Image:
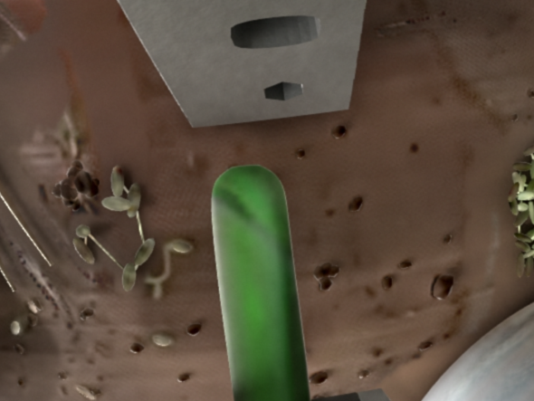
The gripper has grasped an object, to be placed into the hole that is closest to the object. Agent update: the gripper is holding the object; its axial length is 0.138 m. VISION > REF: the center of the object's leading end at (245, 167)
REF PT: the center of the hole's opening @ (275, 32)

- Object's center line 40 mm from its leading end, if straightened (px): (262, 359)
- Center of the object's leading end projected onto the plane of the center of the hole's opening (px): (236, 43)

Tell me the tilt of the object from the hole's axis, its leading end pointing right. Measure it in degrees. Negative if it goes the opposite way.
0

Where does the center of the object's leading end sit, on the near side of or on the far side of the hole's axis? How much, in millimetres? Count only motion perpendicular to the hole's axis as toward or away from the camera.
Far side, 3.1 mm

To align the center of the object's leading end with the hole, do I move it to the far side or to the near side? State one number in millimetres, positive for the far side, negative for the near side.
-3.1

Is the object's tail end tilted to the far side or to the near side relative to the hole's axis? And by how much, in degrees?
Near side, 1°

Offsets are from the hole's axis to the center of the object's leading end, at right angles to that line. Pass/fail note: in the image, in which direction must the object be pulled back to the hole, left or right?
Right

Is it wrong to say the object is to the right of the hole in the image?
Yes
